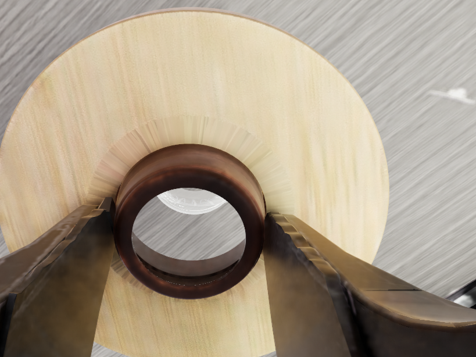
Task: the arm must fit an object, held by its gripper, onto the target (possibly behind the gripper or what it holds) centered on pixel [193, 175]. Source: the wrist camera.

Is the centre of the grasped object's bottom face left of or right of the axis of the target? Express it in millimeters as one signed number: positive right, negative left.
0

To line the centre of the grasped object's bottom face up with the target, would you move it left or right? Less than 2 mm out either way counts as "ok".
ok

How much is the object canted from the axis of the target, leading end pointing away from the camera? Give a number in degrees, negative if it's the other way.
-2

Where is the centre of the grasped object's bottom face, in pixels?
(190, 199)

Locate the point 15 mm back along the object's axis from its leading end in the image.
(189, 220)

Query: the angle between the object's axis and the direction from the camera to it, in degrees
25

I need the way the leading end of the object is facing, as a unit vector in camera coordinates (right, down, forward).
[0.03, -0.39, 0.92]

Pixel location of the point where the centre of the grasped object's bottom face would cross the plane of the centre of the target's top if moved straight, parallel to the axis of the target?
(193, 174)

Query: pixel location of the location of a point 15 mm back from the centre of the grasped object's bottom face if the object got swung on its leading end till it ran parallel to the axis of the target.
(188, 218)
